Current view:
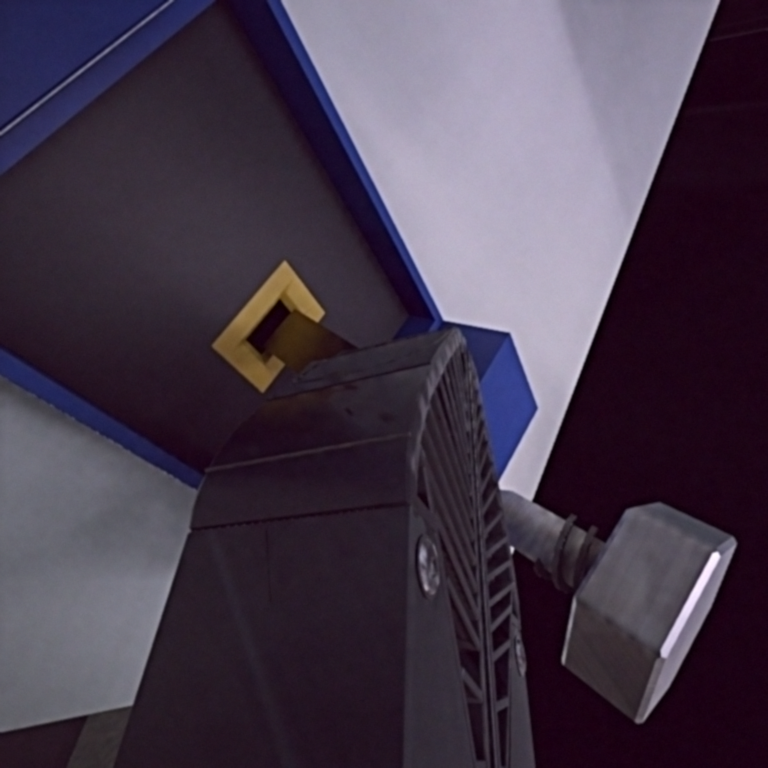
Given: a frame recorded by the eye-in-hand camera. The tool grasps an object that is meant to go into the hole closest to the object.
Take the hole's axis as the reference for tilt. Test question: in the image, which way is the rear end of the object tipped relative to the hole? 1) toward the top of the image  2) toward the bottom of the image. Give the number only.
2

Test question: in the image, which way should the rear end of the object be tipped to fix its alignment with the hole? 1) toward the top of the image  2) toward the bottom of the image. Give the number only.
1

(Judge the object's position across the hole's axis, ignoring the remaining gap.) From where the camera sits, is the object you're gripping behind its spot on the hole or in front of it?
Behind

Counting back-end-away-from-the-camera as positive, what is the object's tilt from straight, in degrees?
-4 degrees

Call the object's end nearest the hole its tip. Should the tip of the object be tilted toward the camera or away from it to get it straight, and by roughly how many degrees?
Toward the camera, 4°

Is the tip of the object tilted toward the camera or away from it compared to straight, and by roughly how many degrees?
Away from the camera, 4°

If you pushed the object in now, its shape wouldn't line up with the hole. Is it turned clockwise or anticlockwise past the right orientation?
It's turned anticlockwise past it.

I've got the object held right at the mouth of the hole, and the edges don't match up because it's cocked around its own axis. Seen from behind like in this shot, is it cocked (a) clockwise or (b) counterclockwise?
b

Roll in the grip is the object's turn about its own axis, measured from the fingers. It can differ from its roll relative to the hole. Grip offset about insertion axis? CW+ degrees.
-8°
